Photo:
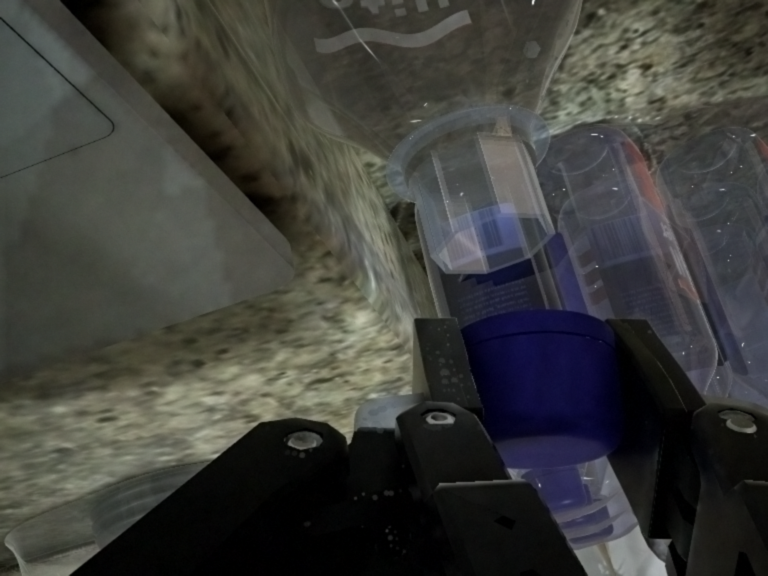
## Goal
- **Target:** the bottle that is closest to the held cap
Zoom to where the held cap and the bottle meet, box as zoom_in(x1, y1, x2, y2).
zoom_in(280, 150, 620, 490)
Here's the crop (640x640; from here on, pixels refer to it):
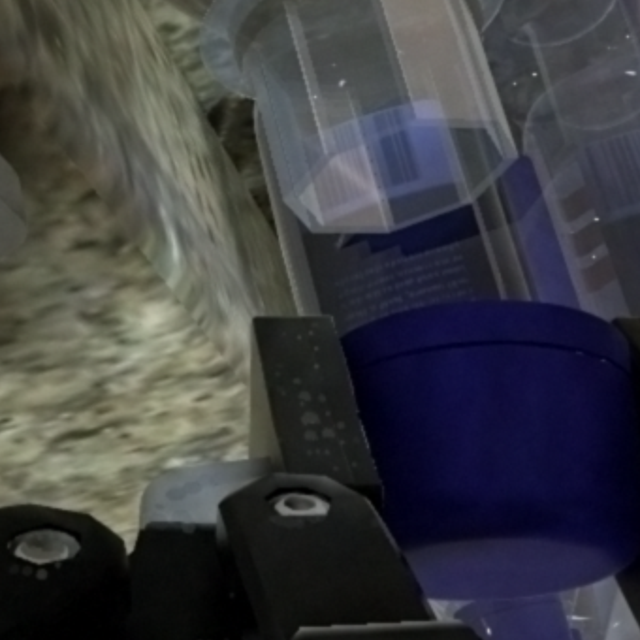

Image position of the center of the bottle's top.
[401, 179]

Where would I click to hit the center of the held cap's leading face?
[472, 359]

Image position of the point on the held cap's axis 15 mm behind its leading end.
[484, 511]

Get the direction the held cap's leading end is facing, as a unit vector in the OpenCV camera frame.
[-0.01, -0.91, 0.42]

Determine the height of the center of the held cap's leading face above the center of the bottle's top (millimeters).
19.1

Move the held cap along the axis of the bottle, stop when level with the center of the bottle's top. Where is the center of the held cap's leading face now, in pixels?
[421, 186]

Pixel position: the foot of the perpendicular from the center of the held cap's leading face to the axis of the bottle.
[453, 354]

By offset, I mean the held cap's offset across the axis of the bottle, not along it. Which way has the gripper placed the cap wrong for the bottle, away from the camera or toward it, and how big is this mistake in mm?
Away from the camera, 3.0 mm.

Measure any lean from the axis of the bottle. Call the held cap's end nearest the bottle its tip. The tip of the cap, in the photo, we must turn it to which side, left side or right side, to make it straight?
left

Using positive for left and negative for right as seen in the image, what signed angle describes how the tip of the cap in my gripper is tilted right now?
-11°

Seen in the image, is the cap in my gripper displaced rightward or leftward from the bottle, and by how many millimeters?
Rightward, 1.6 mm
